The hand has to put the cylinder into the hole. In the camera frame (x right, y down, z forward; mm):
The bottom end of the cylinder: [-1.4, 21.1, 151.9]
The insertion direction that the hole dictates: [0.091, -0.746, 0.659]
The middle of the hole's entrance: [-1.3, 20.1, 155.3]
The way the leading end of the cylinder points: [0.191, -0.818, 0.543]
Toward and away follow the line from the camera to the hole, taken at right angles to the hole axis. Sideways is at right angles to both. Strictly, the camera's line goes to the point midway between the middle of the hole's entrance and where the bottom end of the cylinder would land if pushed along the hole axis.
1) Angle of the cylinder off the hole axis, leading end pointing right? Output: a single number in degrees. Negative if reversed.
5
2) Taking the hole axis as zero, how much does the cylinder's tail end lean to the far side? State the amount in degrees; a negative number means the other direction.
8
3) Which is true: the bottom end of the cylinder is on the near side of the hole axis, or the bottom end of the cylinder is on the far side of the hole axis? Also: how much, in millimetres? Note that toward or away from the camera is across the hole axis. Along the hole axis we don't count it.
1.9 mm to the near side
